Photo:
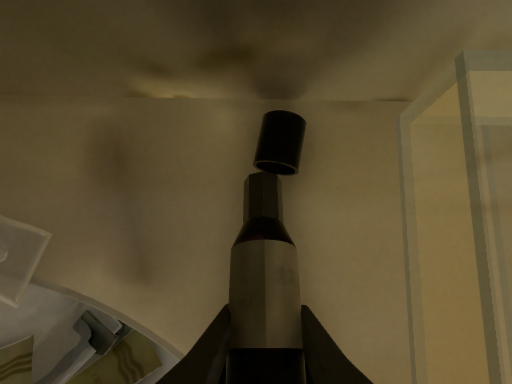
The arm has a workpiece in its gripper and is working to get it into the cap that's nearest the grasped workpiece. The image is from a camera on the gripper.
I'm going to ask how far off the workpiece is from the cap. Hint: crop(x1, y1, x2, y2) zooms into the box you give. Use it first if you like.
crop(170, 160, 360, 350)
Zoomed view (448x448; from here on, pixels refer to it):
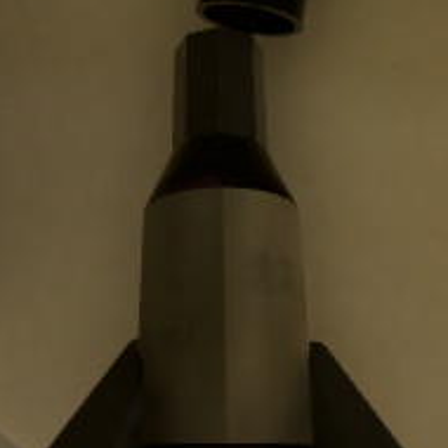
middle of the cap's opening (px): [248, 20]
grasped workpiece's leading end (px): [218, 51]
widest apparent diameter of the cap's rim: 93 px
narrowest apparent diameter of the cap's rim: 26 px
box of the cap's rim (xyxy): [203, 4, 295, 34]
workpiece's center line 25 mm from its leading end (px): [220, 176]
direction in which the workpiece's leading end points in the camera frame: [0.00, -0.86, 0.51]
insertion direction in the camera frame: [0.19, -0.96, 0.19]
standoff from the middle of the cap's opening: 7.5 mm
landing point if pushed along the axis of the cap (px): [225, 13]

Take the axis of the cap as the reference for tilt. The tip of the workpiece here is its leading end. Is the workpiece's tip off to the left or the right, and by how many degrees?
The left, 10°

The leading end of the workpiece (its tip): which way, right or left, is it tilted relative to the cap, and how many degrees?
Left, 10°

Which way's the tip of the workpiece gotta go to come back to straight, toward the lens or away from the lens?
Toward

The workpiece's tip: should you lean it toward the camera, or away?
toward

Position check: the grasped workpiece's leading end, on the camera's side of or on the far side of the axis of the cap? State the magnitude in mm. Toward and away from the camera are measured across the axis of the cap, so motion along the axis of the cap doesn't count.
1.7 mm to the camera's side
